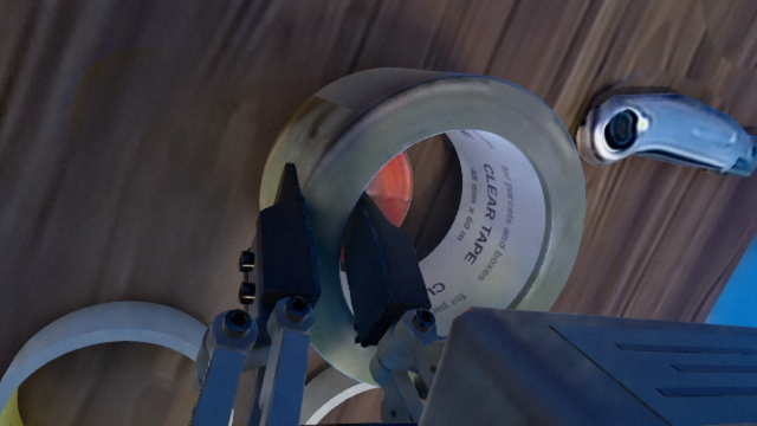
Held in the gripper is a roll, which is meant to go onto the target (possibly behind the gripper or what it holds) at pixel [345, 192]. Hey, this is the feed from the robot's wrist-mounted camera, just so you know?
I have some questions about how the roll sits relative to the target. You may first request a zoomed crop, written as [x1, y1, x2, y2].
[130, 0, 490, 360]
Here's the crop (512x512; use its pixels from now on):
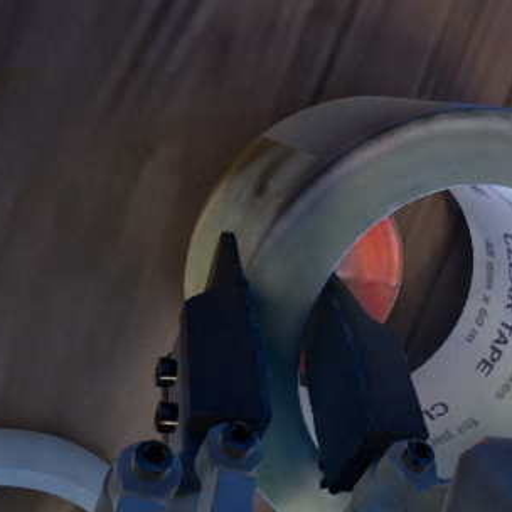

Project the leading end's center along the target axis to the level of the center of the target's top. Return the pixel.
(361, 278)

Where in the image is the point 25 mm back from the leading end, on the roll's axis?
(395, 304)

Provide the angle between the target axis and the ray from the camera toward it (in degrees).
23

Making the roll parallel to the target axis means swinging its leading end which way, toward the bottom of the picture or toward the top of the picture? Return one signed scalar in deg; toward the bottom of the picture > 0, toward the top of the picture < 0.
1

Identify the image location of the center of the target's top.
(306, 274)

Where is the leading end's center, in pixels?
(364, 280)

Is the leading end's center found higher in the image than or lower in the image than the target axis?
Lower
